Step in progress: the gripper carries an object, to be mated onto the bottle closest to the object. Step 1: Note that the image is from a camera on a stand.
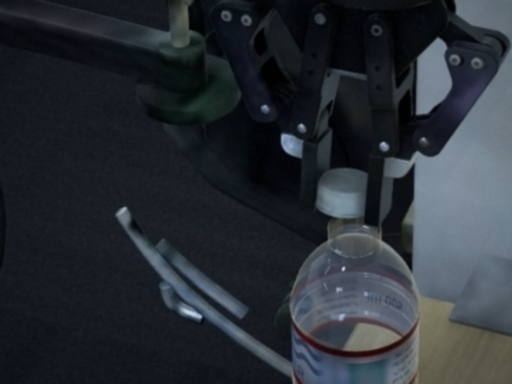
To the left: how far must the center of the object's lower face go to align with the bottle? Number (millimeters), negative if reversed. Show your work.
Leading end at (345, 203), bottle at (354, 226)
Gap along the axis ≈ 10.0 mm
Pushed straight on, it lands at (345, 219)
Its miss has a component of 8.8 px to the left
Scale that way ≈ 2.11 px/mm
Offset = 8.8 / 2.11 = 4.2 mm
Final answer: -4.2
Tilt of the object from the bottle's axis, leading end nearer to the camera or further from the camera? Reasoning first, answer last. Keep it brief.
If it were straight, the object would be seen about 52° from end-on
It's seen about 61° from end-on
Its top leans 61 - 52 = 9° further from the camera, so its leading end points nearer to the camera
Final answer: nearer
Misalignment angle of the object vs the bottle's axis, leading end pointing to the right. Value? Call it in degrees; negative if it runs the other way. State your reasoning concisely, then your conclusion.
Leading end at (345, 203)
10 mm back along its center line: (346, 184)
If it were straight, that would be at (345, 186)
The difference has a component of 1.3 px to the right
At about 2.14 px/mm, that's 1.3 / 2.14 = 0.6 mm
Its top leans asin(0.6 / 10) = 3° that way, so its leading end points to the left
Final answer: -3
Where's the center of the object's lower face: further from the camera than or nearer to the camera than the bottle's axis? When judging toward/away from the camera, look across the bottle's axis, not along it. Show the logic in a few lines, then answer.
Leading end at (345, 203), bottle at (354, 226)
Gap along the axis ≈ 10.0 mm
Pushed straight on, it lands at (345, 219)
Its miss has a component of 6.3 px further from the camera
Scale that way ≈ 1.32 px/mm
Offset = 6.3 / 1.32 = 4.8 mm
Final answer: further
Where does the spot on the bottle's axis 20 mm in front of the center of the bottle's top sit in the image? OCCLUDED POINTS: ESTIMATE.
(354, 192)
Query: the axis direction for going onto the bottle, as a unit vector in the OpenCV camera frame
[0.04, 0.79, 0.61]
